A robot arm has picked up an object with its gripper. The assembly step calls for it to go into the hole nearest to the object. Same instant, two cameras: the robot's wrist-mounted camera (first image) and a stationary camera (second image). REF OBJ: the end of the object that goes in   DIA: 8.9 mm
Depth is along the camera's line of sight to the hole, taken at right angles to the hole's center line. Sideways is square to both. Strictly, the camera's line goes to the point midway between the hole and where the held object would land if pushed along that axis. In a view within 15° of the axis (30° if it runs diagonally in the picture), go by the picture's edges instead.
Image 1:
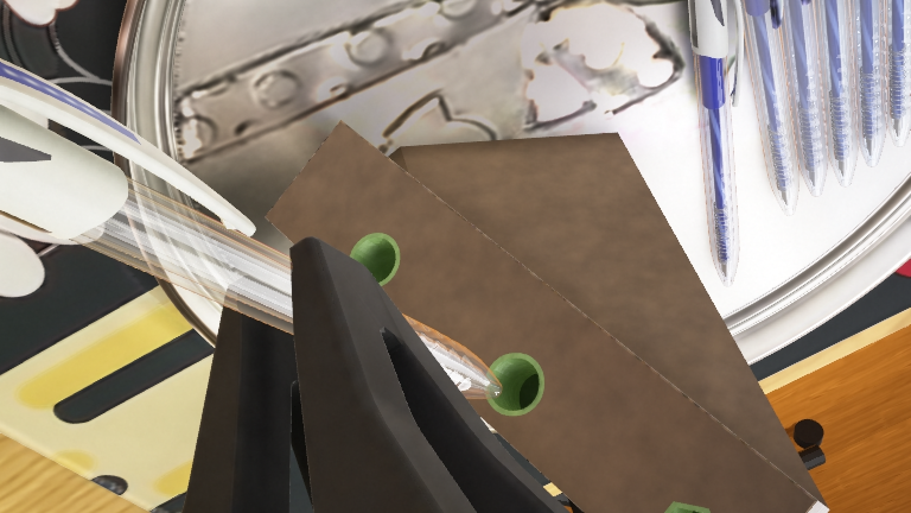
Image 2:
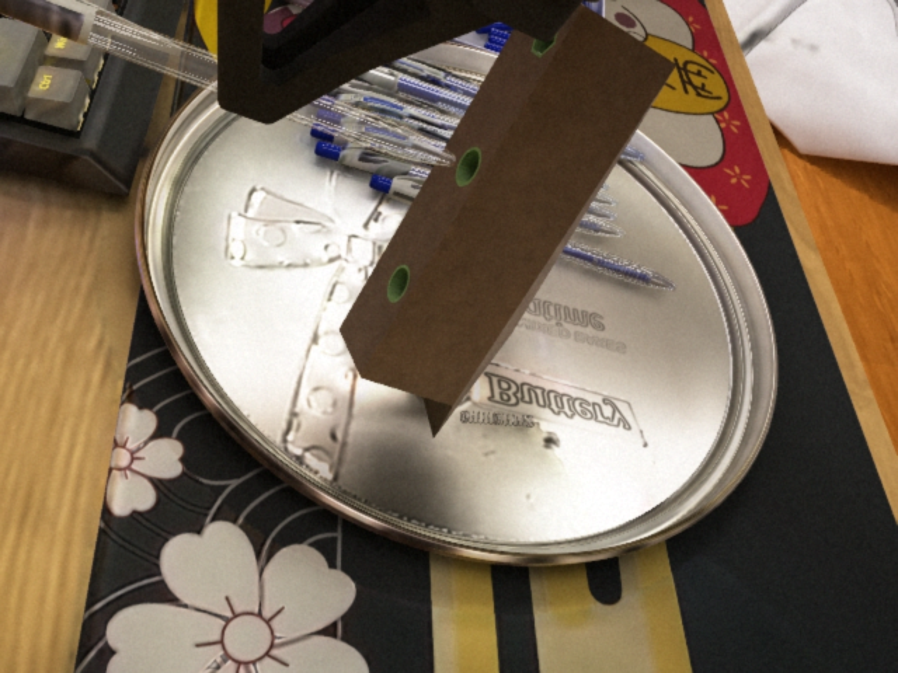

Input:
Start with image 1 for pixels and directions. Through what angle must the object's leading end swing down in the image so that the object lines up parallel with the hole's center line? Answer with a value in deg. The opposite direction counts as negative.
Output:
-1
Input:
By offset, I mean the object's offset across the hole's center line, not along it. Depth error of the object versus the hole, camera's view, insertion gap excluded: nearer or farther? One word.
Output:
farther
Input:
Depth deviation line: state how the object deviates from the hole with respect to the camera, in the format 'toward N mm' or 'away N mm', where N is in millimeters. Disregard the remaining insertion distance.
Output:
away 1 mm
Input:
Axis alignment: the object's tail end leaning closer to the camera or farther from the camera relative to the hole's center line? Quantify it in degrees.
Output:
4 degrees farther
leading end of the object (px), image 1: [493, 389]
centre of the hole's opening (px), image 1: [514, 384]
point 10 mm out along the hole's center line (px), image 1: [495, 375]
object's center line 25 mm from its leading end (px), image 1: [430, 359]
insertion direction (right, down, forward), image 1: [0.39, 0.27, 0.88]
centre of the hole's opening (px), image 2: [468, 166]
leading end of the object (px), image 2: [452, 160]
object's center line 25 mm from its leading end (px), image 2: [375, 132]
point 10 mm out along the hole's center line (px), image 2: [440, 153]
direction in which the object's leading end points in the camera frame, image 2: [0.83, 0.21, 0.51]
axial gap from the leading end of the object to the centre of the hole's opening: 7 mm
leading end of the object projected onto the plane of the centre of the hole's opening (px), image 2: [471, 169]
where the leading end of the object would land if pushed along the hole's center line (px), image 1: [506, 394]
